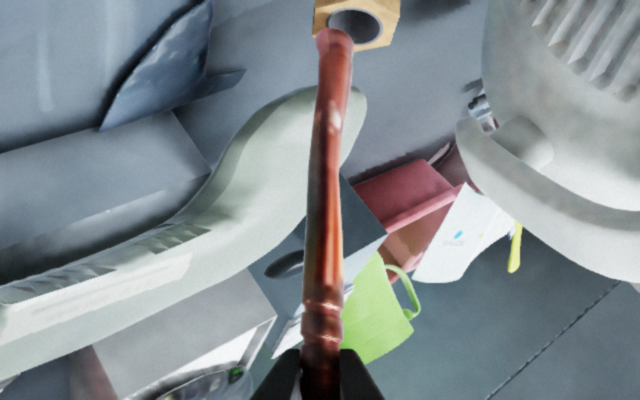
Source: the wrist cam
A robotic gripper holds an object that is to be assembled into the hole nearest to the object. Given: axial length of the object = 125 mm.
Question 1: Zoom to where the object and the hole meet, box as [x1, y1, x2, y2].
[220, 0, 460, 240]
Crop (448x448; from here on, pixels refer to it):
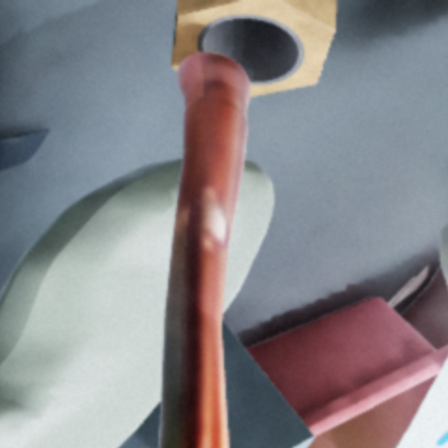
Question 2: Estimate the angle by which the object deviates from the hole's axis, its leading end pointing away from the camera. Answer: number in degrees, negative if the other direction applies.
5
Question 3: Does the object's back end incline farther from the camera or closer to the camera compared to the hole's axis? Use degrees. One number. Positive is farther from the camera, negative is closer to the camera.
-5
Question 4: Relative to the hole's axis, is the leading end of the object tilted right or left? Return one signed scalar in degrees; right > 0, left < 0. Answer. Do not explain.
-2
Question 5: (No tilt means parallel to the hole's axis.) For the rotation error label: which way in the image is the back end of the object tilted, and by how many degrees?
Right, 2°
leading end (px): [213, 72]
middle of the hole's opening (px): [249, 51]
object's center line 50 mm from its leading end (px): [198, 412]
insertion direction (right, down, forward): [0.08, -0.95, 0.29]
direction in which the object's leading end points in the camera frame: [0.05, -0.93, 0.37]
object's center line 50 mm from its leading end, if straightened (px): [186, 421]
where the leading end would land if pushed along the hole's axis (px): [215, 50]
